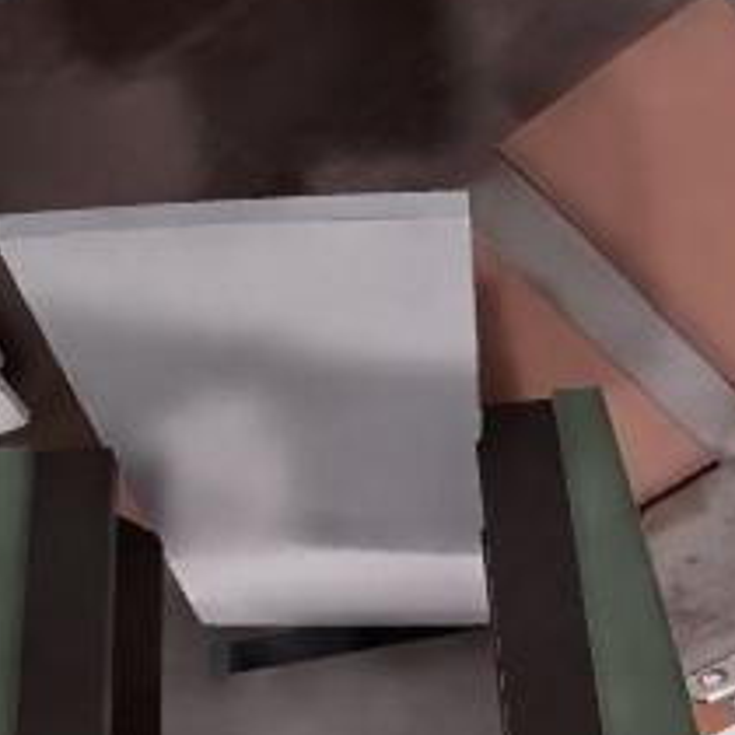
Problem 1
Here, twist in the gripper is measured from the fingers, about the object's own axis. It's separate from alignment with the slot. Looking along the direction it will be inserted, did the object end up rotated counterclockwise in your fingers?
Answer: No
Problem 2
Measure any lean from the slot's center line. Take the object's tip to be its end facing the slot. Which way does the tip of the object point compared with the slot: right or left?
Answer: Left
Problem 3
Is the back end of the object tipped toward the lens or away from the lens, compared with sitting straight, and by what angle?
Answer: Toward the lens, 13°
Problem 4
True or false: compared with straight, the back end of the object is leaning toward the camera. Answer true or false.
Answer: true
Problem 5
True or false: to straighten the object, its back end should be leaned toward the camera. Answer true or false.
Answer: false
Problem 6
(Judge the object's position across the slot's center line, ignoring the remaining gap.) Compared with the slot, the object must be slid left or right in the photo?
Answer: Right
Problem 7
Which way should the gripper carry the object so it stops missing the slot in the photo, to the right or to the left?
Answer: It should carry it to the right.
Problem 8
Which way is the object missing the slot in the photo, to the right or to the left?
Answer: It's missing it to the left.
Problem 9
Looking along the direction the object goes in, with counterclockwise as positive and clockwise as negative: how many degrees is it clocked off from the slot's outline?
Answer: -9°
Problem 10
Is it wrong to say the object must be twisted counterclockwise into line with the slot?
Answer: No
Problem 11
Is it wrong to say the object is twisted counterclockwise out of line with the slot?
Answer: Yes
